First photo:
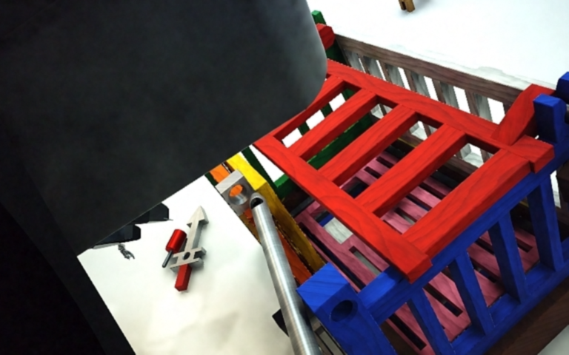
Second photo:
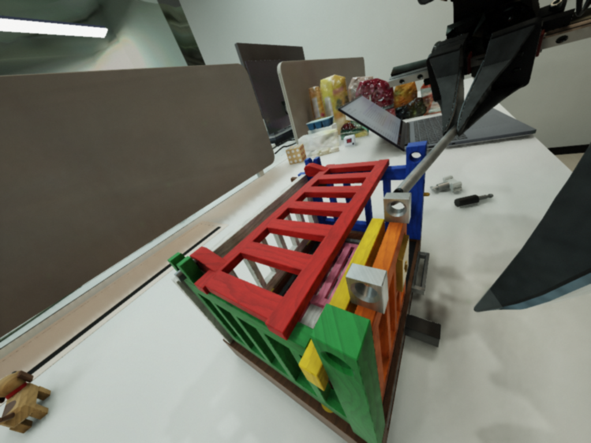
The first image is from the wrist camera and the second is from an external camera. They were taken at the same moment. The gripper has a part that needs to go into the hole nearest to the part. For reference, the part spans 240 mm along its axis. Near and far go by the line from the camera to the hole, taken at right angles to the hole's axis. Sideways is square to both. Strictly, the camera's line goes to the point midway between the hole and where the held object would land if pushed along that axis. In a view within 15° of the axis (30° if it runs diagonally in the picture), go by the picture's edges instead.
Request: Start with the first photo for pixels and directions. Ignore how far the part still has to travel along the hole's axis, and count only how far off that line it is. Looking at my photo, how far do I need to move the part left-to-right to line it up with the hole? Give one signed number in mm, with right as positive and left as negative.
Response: -5.0 mm

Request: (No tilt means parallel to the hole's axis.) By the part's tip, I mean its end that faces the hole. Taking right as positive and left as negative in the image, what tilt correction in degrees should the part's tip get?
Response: -13.7°

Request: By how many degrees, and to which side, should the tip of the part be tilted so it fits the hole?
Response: 13.7° to the left

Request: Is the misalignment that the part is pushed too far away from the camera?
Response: Yes

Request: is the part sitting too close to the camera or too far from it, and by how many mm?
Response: too far from the camera, 3.9 mm
